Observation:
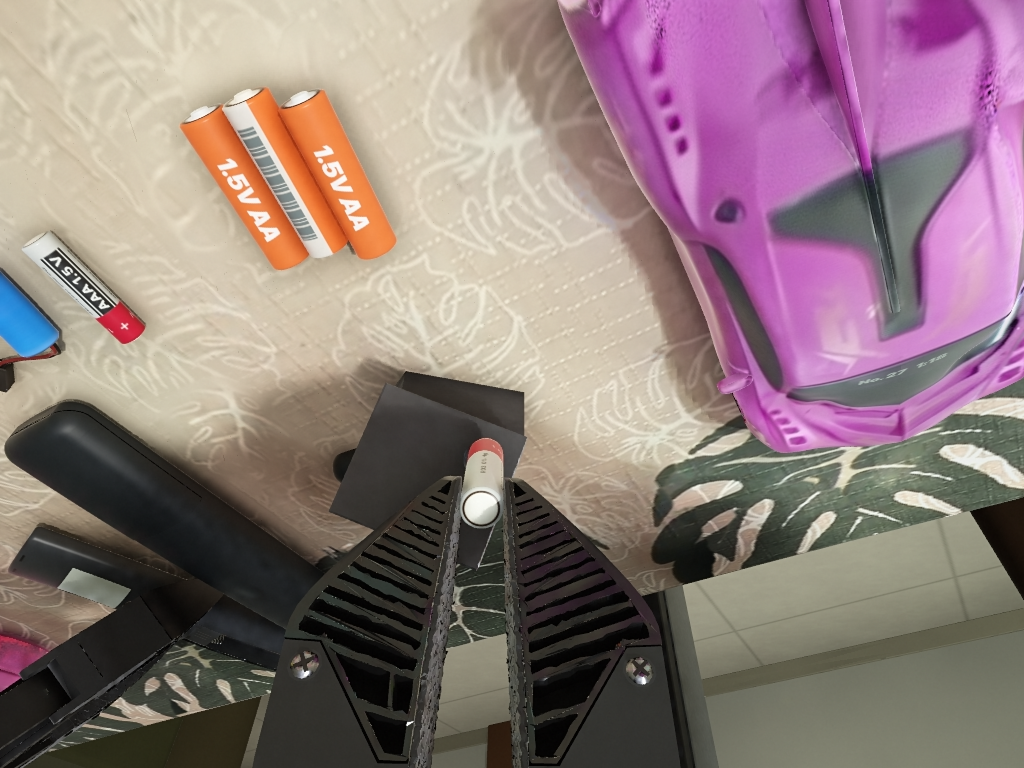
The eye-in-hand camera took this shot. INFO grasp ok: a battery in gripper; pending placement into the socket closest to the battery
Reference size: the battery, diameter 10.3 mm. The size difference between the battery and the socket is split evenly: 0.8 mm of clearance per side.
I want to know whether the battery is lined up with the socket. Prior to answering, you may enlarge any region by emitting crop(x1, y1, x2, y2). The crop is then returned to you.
crop(400, 360, 550, 510)
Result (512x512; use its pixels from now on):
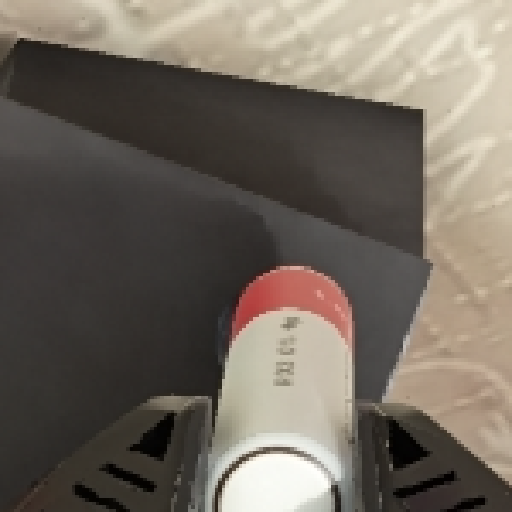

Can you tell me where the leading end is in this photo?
(293, 318)

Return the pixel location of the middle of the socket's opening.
(278, 339)

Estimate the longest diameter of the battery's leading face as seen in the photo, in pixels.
114

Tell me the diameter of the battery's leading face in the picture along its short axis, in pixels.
109

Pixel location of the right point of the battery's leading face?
(350, 318)

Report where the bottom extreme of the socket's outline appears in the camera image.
(278, 403)

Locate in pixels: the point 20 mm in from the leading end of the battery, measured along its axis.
(287, 392)

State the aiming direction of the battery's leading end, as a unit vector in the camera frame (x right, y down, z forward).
[-0.01, -0.18, 0.98]

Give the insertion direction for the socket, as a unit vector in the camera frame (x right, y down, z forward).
[-0.01, 0.22, 0.98]

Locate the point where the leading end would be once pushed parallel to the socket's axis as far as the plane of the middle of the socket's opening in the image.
(297, 336)

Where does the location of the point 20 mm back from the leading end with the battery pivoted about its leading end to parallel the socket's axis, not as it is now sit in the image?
(287, 289)

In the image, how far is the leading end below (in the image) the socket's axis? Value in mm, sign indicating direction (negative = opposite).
-0.3

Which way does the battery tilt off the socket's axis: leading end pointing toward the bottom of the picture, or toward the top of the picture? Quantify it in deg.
23° up

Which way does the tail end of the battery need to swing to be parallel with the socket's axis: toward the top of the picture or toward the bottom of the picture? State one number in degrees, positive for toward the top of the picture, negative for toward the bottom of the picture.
23
